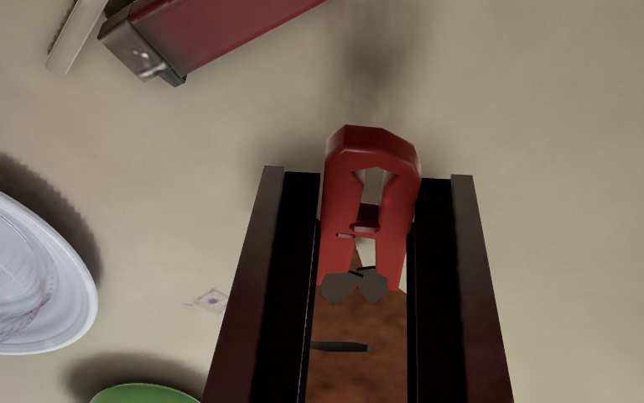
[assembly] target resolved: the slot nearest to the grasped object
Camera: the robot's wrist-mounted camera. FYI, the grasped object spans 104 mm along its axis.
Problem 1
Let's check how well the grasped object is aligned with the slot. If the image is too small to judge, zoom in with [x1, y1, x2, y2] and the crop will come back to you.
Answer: [160, 60, 490, 390]
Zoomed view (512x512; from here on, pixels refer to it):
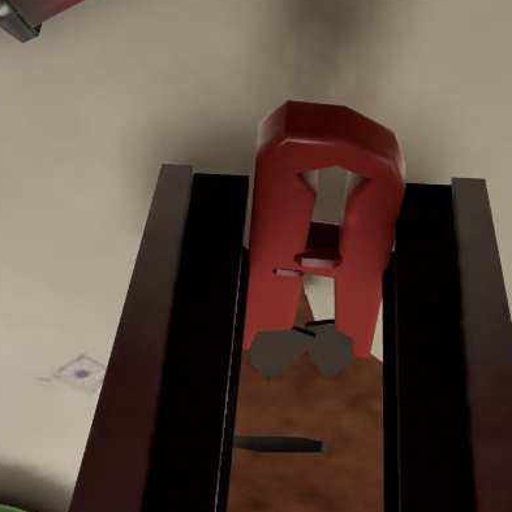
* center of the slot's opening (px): (277,444)
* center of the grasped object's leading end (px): (296,379)
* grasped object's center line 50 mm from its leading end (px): (312,296)
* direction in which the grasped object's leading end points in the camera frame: [-0.01, 0.42, 0.91]
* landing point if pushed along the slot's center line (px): (289,424)
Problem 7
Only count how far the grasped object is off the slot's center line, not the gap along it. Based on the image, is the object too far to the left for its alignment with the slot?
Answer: No
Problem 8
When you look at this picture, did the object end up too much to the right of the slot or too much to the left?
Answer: right
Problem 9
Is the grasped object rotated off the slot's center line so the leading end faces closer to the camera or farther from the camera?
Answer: farther
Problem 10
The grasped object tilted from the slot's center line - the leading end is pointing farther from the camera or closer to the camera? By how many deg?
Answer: farther, 19°
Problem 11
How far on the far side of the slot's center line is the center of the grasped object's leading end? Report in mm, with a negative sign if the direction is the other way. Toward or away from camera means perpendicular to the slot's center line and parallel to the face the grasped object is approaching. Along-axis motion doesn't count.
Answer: +5.4
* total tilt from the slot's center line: 19°
